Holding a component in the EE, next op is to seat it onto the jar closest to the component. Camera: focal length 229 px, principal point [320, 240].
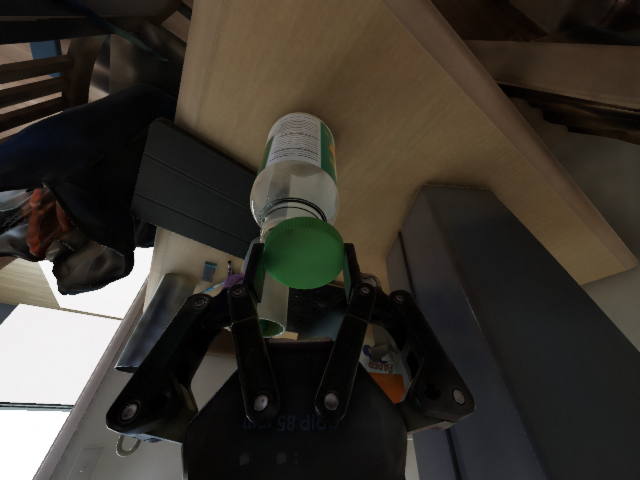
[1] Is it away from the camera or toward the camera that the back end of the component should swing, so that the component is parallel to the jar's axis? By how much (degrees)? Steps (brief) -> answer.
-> If it were straight, the component would be seen about 53° from end-on
It's seen about 39° from end-on
Its back end leans 53 - 39 = 14° toward the camera, so its leading end points away from the camera
Answer: away, 14°
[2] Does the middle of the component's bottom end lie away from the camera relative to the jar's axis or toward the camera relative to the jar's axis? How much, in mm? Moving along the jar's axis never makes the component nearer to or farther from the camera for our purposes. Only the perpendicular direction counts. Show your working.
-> Leading end at [304, 251], jar at [291, 244]
Gap along the axis ≈ 8.7 mm
Pushed straight on, it lands at [305, 242]
Its miss has a component of 3.2 px toward the camera
Scale that way ≈ 0.81 px/mm
Offset = 3.2 / 0.81 = 4.0 mm
Answer: toward, 4.0 mm
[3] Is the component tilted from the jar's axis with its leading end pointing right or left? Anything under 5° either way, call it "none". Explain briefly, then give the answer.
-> Leading end at [304, 251]
10 mm back along its center line: [304, 259]
If it were straight, that would be at [304, 262]
The difference has a component of 0.0 px right
At about 1.4 px/mm, that's 0.0 / 1.4 = 0.0 mm
Its back end leans asin(0.0 / 10) = 0° that way
Answer: none
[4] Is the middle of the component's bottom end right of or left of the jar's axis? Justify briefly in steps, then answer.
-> Leading end at [304, 251], jar at [291, 244]
Gap along the axis ≈ 8.7 mm
Pushed straight on, it lands at [305, 242]
Its miss has a component of 13.6 px right
Scale that way ≈ 1.29 px/mm
Offset = 13.6 / 1.29 = 10.5 mm
Answer: right
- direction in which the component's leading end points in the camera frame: [-0.03, -0.58, 0.81]
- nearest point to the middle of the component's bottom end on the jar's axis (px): [290, 253]
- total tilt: 14°
